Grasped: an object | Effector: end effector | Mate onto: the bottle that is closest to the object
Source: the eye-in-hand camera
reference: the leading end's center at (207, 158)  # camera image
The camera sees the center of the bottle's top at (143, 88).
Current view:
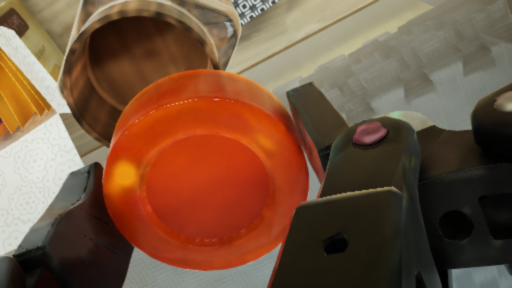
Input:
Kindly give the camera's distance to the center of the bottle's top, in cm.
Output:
12.6 cm
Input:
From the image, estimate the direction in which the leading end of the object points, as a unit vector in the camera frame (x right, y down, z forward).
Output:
[-0.09, -0.45, 0.89]
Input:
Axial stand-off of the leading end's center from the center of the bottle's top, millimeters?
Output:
10 mm
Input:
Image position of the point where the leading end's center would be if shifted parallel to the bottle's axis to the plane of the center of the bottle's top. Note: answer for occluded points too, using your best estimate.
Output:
(205, 140)
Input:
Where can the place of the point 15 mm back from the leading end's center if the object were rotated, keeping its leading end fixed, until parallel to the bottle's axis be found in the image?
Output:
(211, 190)
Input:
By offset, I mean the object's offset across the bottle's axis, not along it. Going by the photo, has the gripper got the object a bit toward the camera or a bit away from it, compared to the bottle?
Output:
A bit away from the camera, 13 mm.
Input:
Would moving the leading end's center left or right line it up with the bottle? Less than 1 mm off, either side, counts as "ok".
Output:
left
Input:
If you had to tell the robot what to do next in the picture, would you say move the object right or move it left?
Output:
I'd say move it left.
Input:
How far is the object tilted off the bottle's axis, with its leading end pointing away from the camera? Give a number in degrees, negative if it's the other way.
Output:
-1
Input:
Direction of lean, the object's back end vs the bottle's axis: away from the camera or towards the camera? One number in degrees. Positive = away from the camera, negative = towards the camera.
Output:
1
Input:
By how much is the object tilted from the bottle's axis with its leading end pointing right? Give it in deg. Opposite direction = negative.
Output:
3
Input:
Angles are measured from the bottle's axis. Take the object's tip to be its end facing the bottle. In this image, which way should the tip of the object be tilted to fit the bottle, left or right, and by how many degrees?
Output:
Left, 3 degrees
